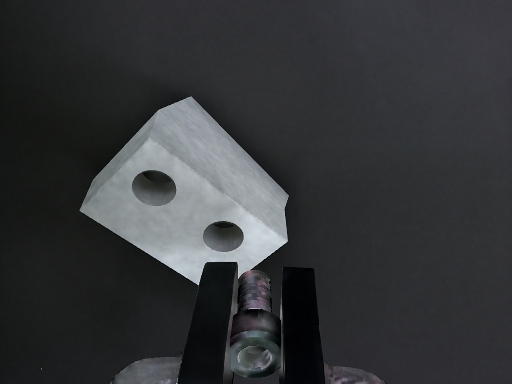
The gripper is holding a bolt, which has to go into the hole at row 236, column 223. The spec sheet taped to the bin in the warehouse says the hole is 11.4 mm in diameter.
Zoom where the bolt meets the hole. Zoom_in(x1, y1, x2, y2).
zoom_in(130, 134, 380, 384)
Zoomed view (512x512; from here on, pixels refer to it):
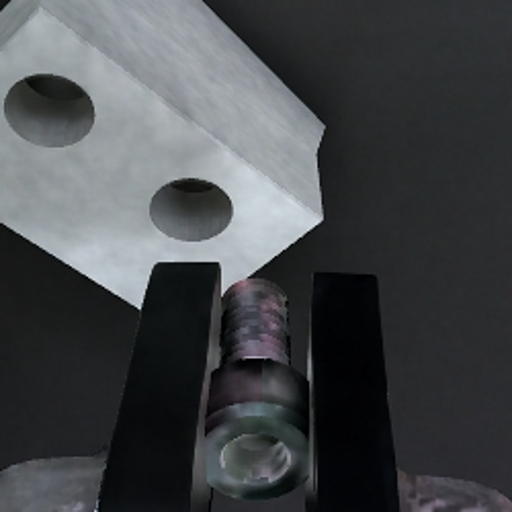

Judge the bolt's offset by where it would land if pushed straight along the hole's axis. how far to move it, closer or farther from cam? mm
farther, 4.5 mm

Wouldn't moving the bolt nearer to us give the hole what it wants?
No

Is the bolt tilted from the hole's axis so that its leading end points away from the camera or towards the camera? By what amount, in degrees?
Away, 8°

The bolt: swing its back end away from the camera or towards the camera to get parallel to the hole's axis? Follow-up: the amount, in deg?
Away, 8°

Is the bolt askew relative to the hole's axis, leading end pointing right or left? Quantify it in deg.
Right, 1°

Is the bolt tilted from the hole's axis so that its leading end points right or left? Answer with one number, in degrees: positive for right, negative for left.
1

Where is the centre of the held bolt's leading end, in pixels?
(254, 305)

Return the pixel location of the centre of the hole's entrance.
(191, 210)

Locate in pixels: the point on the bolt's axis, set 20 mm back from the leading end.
(255, 432)

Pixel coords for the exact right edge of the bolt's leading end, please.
(288, 306)

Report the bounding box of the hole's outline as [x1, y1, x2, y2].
[149, 178, 233, 241]

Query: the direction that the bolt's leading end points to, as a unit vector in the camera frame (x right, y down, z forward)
[-0.01, -0.46, 0.89]

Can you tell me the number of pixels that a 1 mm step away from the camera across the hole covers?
5.5

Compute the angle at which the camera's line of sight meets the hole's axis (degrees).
41°

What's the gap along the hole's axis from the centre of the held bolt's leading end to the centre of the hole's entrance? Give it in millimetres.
21.8 mm

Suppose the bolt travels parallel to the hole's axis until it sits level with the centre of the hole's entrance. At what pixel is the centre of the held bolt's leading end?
(251, 186)

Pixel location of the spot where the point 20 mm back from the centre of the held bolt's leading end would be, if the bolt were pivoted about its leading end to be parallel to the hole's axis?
(257, 451)

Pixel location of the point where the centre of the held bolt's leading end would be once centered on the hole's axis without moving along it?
(184, 331)

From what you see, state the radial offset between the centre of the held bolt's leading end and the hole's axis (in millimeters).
9.3 mm
